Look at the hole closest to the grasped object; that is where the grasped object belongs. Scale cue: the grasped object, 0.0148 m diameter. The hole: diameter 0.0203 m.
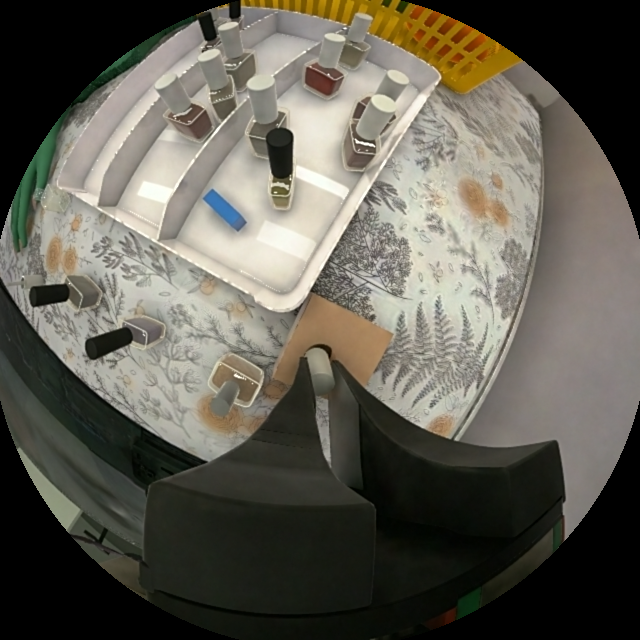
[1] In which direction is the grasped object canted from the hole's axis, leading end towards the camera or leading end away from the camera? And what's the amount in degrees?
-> towards, 8°
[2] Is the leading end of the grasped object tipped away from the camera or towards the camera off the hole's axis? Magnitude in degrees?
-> towards, 8°
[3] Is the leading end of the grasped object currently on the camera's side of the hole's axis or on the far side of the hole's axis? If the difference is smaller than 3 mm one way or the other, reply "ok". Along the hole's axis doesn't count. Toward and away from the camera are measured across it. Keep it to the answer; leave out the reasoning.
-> ok
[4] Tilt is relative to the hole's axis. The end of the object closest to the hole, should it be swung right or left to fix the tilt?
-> It should be swung left.
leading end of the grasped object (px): (315, 358)
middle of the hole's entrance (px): (319, 359)
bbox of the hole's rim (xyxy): [303, 343, 335, 374]
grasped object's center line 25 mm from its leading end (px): (319, 381)
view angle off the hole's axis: 21°
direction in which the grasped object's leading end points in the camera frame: [-0.09, -0.31, 0.94]
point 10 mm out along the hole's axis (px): (321, 365)
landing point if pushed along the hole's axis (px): (315, 358)
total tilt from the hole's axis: 8°
